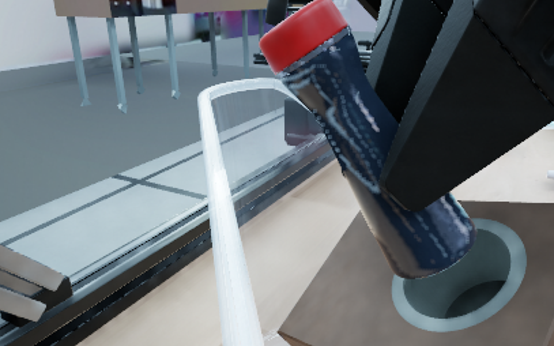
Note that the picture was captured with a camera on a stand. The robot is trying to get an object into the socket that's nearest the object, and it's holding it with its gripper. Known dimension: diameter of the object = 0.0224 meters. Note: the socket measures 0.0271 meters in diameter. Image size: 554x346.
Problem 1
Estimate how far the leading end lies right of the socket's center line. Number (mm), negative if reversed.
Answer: -1.0
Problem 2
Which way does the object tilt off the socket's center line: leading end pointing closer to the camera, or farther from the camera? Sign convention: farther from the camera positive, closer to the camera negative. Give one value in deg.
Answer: -12
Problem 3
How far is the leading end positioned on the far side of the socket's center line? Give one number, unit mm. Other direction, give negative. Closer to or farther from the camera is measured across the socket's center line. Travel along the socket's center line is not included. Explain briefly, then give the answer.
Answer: Leading end at (433, 249), socket at (453, 270)
Gap along the axis ≈ 7.0 mm
Pushed straight in, it lands at (446, 267)
Its miss has a component of 6.4 px farther from the camera
Scale that way ≈ 2.97 px/mm
Offset = 6.4 / 2.97 = 2.2 mm
Answer: 2.2
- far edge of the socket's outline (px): (431, 240)
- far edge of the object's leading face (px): (420, 232)
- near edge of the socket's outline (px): (480, 307)
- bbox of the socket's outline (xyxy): [403, 228, 510, 318]
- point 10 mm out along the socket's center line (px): (434, 244)
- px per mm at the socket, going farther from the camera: 3.0
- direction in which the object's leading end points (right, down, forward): [0.55, 0.80, 0.24]
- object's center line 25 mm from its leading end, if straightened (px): (381, 177)
